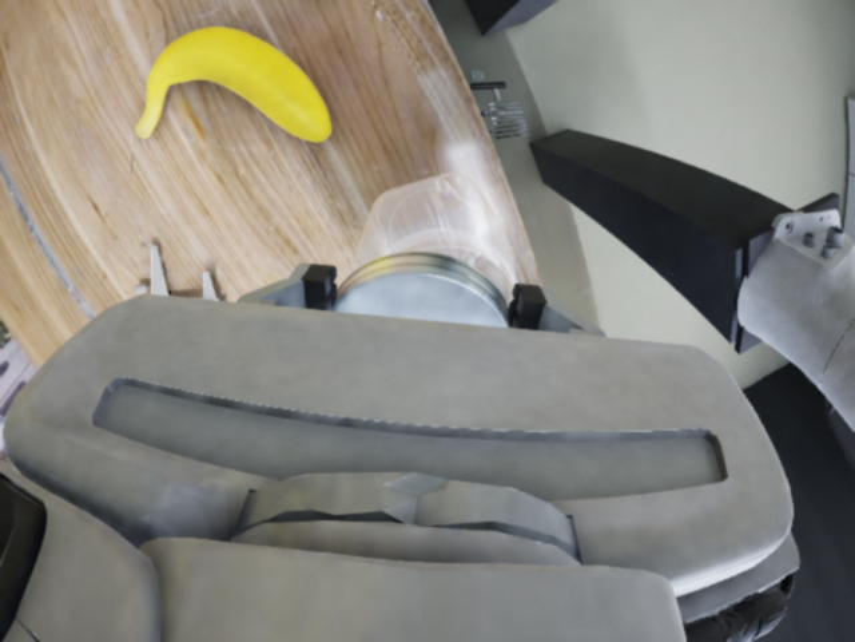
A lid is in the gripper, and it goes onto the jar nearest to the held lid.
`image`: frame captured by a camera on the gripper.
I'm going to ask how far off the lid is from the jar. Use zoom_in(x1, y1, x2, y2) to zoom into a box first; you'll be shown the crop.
zoom_in(280, 120, 660, 500)
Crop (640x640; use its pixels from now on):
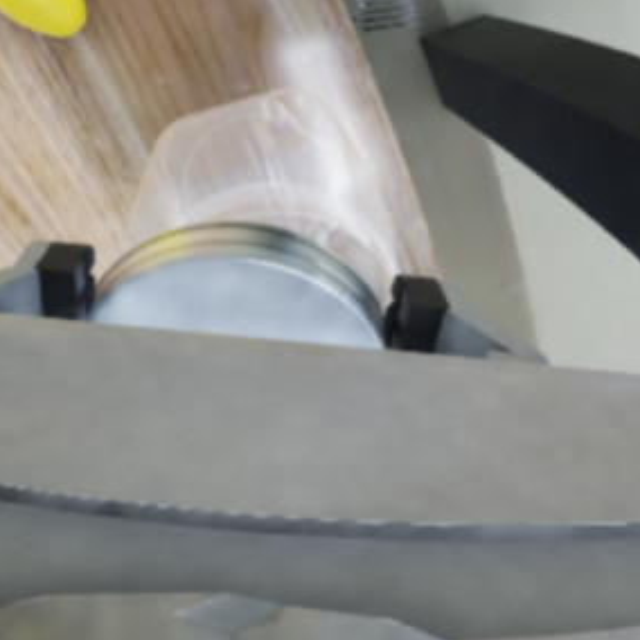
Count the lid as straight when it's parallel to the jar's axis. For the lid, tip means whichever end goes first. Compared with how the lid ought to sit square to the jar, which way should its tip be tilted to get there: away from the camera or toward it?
Away from the camera
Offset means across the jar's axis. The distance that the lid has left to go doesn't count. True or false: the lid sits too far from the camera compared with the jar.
False
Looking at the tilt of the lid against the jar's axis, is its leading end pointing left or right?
Right
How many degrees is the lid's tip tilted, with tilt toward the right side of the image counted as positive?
4°
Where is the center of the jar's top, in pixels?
(275, 333)
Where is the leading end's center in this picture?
(233, 358)
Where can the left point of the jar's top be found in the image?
(144, 342)
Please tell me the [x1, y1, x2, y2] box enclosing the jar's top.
[143, 210, 405, 432]
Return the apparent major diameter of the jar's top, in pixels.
262 px
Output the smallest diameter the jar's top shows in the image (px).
221 px
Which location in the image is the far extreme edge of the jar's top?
(280, 432)
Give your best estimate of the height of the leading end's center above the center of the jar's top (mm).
13.3 mm
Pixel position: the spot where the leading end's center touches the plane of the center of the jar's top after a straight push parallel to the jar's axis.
(233, 331)
